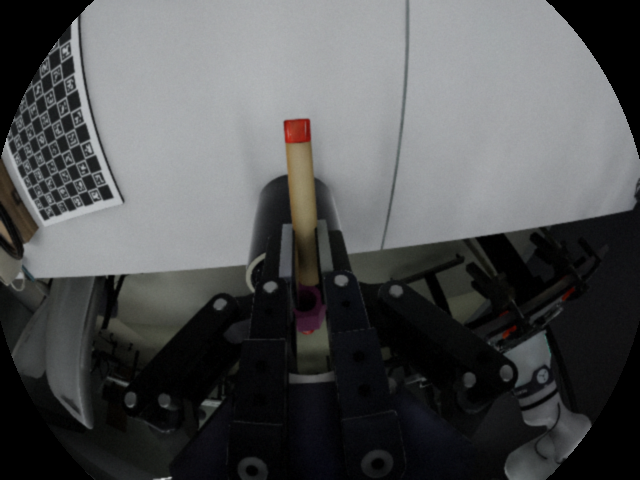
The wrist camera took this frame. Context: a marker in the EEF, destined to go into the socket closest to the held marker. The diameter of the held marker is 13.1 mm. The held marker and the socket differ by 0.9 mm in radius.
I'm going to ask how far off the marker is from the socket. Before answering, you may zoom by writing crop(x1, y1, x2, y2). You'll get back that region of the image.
crop(250, 180, 400, 330)
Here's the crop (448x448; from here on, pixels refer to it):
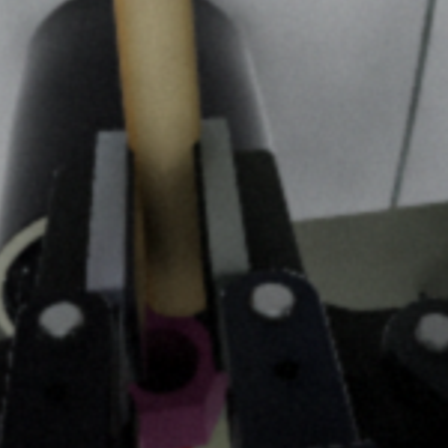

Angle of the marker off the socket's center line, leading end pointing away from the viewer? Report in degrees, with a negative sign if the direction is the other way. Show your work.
Leading end at (179, 292)
50 mm back along its center line: (156, 42)
If it were straight, that would be at (156, 79)
The difference has a component of 43.5 px away from the viewer
At about 3.98 px/mm, that's 43.5 / 3.98 = 10.9 mm
Its tail end leans asin(10.9 / 50) = 13° that way, so its leading end points toward the viewer
Final answer: -13

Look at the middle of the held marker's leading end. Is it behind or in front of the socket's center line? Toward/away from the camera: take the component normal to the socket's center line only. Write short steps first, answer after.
Leading end at (179, 292), socket at (161, 359)
Gap along the axis ≈ 11.5 mm
Pushed straight in, it lands at (183, 325)
Its miss has a component of 31.1 px away from the viewer
Scale that way ≈ 4.25 px/mm
Offset = 31.1 / 4.25 = 7.3 mm
Final answer: behind

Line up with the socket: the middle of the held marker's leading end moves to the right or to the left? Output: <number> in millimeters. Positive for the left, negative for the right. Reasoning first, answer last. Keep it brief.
Leading end at (179, 292), socket at (161, 359)
Gap along the axis ≈ 11.5 mm
Pushed straight in, it lands at (183, 325)
Its miss has a component of 26.7 px to the right
Scale that way ≈ 5.01 px/mm
Offset = 26.7 / 5.01 = 5.3 mm
Final answer: 5.3

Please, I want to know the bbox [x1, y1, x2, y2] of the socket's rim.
[123, 328, 199, 393]

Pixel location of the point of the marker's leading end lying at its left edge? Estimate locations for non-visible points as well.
(145, 297)

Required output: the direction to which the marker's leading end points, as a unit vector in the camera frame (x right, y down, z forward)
[0.05, 0.84, 0.54]

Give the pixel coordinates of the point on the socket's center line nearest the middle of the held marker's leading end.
(155, 329)
